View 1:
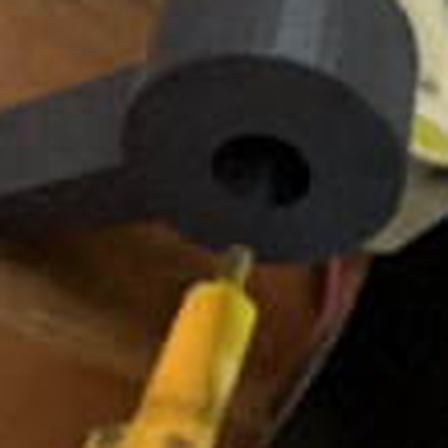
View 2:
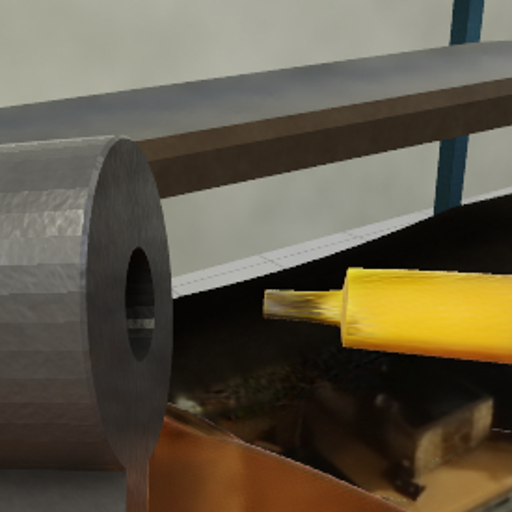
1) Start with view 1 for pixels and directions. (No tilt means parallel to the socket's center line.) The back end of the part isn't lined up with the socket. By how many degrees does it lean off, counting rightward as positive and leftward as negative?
-5.7°

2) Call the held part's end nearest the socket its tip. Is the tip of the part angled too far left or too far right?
Too far right

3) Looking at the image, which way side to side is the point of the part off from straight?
Right
